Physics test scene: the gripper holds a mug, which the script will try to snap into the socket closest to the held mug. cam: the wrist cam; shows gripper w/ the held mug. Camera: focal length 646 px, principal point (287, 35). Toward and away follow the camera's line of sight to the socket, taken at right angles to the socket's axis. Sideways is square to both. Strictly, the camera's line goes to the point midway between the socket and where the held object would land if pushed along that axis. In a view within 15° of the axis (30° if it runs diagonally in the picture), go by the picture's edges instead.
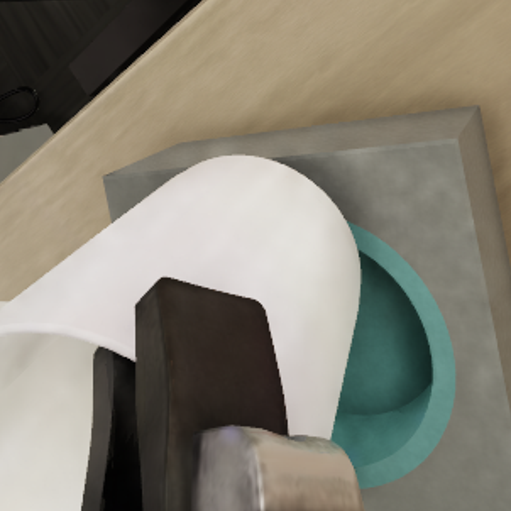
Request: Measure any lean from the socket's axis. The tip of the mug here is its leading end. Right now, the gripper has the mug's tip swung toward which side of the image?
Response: Left
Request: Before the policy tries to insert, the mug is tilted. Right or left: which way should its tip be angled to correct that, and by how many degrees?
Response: Right, 10 degrees
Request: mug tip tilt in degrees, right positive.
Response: -10
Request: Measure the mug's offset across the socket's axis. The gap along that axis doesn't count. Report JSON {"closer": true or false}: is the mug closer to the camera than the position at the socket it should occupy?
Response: {"closer": true}
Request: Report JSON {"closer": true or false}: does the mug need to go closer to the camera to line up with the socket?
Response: {"closer": false}
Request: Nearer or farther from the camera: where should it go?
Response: farther
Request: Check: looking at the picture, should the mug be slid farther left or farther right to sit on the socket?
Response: Farther right
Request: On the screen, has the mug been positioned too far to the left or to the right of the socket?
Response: It has been positioned too far to the left.
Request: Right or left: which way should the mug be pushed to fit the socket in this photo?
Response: It should be pushed to the right.
